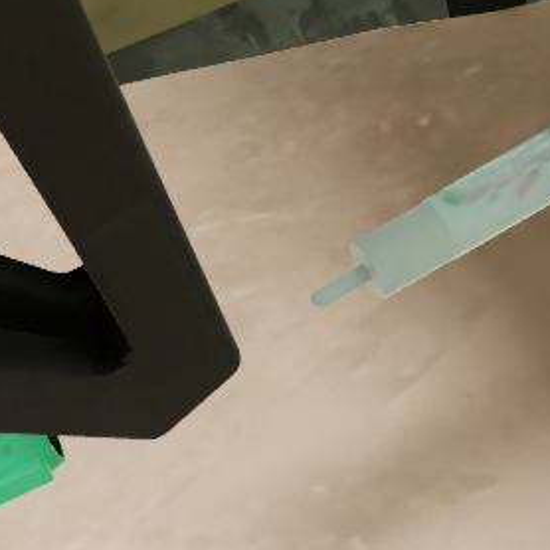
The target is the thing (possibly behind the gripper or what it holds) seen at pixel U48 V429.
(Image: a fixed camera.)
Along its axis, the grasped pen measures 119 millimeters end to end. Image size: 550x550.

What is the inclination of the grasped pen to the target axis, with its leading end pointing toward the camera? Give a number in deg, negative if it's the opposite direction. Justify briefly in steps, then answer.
If it were straight, the grasped pen would be seen about 95° from end-on
It's seen about 101° from end-on
Its tail end leans 101 - 95 = 6° away from the camera, so its leading end points toward the camera
So: +6
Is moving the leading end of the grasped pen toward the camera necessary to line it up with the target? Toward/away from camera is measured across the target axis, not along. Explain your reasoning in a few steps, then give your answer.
Leading end at (311, 303), target at (48, 429)
Gap along the axis ≈ 33.8 mm
Pushed straight in, it lands at (46, 432)
Its miss has a component of 3.4 px toward the camera
Scale that way ≈ 1.28 px/mm
Offset = 3.4 / 1.28 = 2.7 mm
So: No
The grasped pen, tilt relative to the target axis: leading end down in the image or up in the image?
Down
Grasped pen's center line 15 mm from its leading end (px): (427, 237)
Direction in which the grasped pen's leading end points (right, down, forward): [-0.87, 0.50, 0.02]
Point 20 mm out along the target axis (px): (201, 355)
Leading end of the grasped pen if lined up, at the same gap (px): (309, 302)
